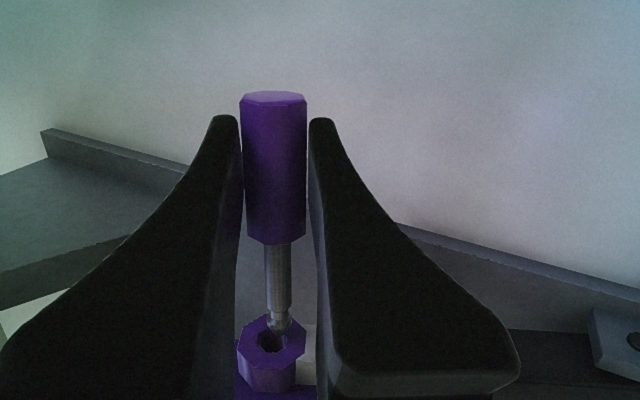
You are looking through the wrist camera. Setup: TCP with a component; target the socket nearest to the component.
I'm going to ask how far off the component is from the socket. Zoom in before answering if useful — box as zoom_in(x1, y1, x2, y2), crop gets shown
zoom_in(240, 270, 350, 380)
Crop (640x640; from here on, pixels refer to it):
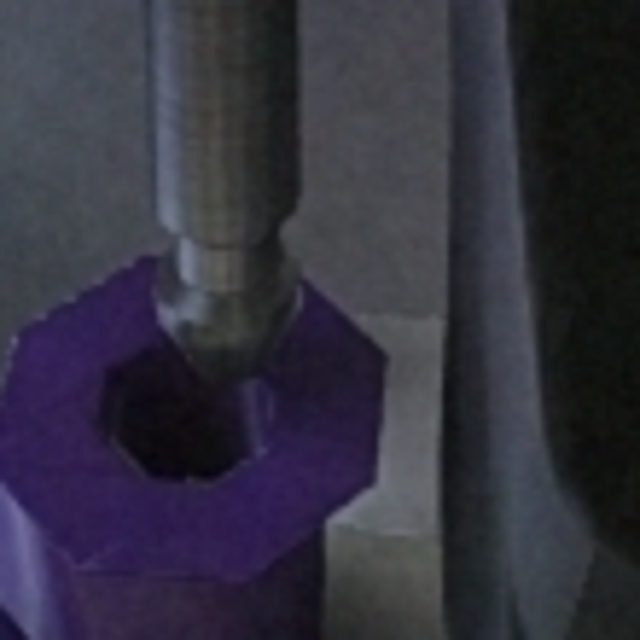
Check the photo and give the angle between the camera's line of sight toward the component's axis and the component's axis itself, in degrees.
46
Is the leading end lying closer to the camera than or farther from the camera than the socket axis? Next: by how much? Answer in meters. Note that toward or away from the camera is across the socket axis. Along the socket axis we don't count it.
0.0002 m farther
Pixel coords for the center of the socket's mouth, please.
(192, 407)
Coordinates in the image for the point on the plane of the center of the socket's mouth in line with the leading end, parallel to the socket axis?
(231, 402)
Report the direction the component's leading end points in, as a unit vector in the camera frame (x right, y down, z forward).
[-0.03, 0.90, 0.43]
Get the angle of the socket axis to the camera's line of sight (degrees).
41
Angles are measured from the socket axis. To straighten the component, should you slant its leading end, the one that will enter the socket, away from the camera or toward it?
away
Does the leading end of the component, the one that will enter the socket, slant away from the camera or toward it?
toward
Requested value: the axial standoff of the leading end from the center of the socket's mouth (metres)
0.0035
